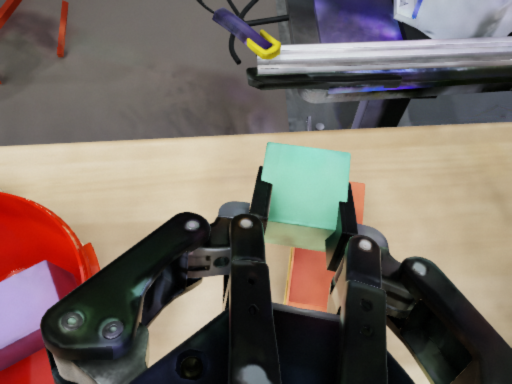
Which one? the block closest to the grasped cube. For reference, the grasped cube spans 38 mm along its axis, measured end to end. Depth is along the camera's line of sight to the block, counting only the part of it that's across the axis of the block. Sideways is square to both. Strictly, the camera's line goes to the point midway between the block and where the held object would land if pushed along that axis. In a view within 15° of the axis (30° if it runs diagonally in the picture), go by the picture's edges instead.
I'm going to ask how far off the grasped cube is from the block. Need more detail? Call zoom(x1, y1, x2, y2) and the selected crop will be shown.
zoom(130, 120, 380, 370)
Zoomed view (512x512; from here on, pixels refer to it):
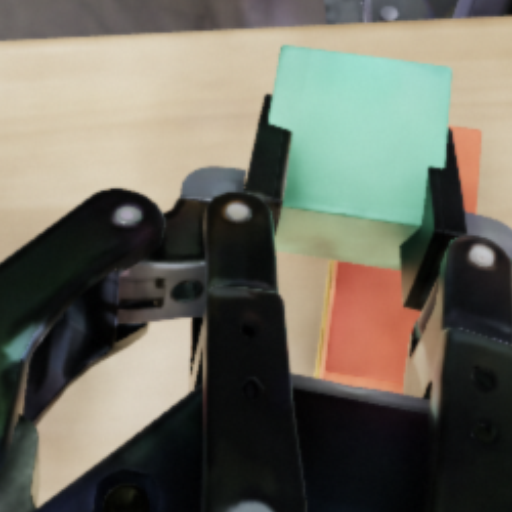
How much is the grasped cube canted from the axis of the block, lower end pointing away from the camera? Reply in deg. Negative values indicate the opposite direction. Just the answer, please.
3
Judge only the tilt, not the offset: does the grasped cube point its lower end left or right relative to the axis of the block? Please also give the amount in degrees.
3° left
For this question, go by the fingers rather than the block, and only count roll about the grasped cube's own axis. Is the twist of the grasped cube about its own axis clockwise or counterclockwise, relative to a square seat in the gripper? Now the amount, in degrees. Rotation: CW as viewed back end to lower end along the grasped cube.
1° counterclockwise
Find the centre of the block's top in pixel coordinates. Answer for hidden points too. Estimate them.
(408, 241)
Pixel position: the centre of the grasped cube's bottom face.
(336, 190)
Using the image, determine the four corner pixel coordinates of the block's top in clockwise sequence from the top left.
(358, 111), (483, 129), (467, 395), (323, 370)
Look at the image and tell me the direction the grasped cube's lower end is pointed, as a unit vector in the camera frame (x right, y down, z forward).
[-0.01, 0.36, 0.93]
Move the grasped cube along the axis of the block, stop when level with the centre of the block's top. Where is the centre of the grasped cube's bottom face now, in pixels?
(329, 226)
